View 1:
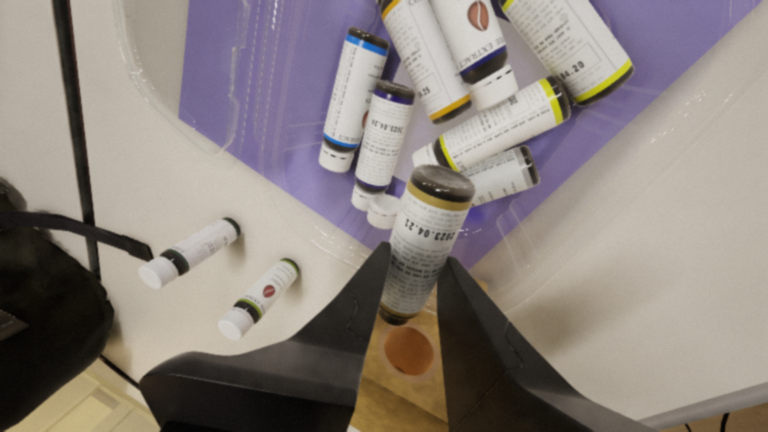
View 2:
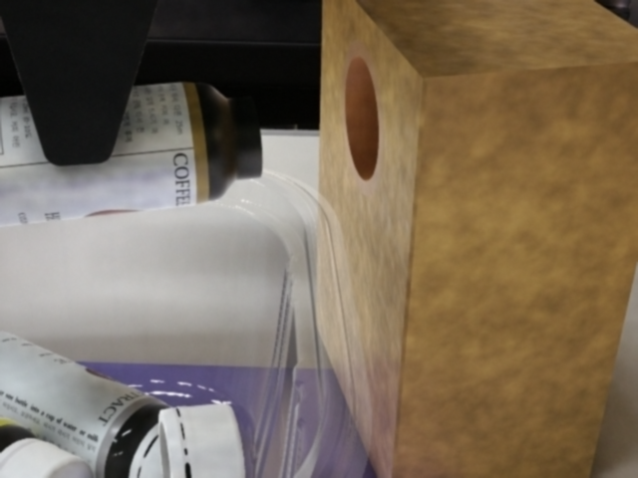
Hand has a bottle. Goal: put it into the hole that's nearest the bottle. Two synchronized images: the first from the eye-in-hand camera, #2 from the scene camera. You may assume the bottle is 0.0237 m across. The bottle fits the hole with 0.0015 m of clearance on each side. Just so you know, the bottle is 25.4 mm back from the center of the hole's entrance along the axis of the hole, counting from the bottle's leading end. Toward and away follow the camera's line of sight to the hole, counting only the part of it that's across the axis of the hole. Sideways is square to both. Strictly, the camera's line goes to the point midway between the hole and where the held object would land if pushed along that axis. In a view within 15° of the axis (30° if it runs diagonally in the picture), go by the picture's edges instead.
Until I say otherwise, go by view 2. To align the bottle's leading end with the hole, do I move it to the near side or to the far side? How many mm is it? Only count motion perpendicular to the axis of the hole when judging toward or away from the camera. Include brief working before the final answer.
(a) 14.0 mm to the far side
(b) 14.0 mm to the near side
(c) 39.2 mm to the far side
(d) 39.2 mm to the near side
View 2: leading end at (255, 137), hole at (360, 118)
View 1: leading end at (394, 311), hole at (409, 349)
Let g be the gap along the axis, d the offset away from view 2's camera, and s the offset downward in view 2
s ≈ 2.0 mm
In view 2 it looks 20.8 mm out along the axis: 0.97 g + 0.26 d = 20.8
In view 1 it looks -13.2 mm across the axis (right is positive): 0.87 d - 0.49 s = -13.2
Solving: g = 25.2 mm, d = -14.0 mm
Answer: a
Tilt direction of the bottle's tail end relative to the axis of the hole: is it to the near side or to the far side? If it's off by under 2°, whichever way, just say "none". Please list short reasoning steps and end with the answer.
If it were straight, the bottle would be seen about 81° from end-on
It's seen about 82° from end-on
Its tail end leans 82 - 81 = 1° to the far side, so its leading end points to the near side
Answer: none
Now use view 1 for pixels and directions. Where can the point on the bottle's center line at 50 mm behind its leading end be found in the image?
(427, 223)
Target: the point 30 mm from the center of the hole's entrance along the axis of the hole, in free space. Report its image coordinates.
(426, 311)
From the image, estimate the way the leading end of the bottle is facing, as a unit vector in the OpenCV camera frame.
[-0.23, 0.84, 0.50]
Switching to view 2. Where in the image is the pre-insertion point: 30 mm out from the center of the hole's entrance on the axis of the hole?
(221, 130)
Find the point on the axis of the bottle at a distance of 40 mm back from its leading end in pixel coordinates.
(44, 158)
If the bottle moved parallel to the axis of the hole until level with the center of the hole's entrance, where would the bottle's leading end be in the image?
(379, 127)
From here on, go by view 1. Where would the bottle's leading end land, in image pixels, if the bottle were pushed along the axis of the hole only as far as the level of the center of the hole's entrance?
(382, 343)
